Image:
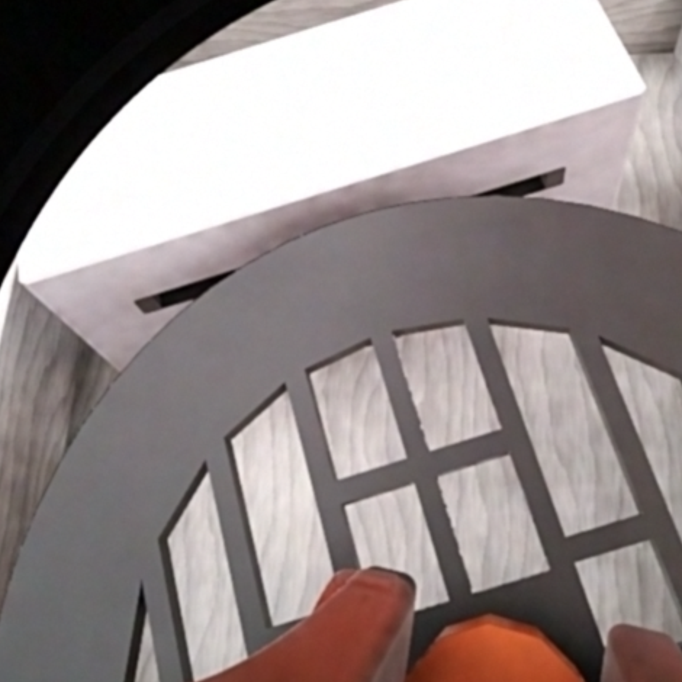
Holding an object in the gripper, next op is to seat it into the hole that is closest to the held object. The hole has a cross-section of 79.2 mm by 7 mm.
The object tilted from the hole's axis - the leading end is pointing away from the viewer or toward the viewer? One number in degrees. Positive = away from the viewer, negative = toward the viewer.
-7

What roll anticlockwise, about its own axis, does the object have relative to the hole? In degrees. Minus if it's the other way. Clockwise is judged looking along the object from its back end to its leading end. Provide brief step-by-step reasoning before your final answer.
Across its leading end, its midline runs from (265, 249) to (430, 195)
Matched to the hole, that would run from (264, 247) to (431, 197)
So it's rolled about 3° anticlockwise
Answer: 3

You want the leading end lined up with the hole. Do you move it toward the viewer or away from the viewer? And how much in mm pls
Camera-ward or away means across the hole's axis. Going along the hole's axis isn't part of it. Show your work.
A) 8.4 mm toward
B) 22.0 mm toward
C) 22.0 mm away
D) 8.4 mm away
Leading end at (347, 222), hole at (352, 241)
Gap along the axis ≈ 6.8 mm
Pushed straight in, it lands at (337, 189)
Its miss has a component of 54.1 px toward the viewer
Scale that way ≈ 2.46 px/mm
Offset = 54.1 / 2.46 = 22.0 mm
Answer: C
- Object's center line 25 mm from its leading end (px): (391, 364)
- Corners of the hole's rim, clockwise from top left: (151, 295), (547, 172), (545, 189), (162, 308)
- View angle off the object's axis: 70°
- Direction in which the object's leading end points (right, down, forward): [-0.26, -0.86, 0.43]
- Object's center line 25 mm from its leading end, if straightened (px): (391, 359)
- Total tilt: 7°
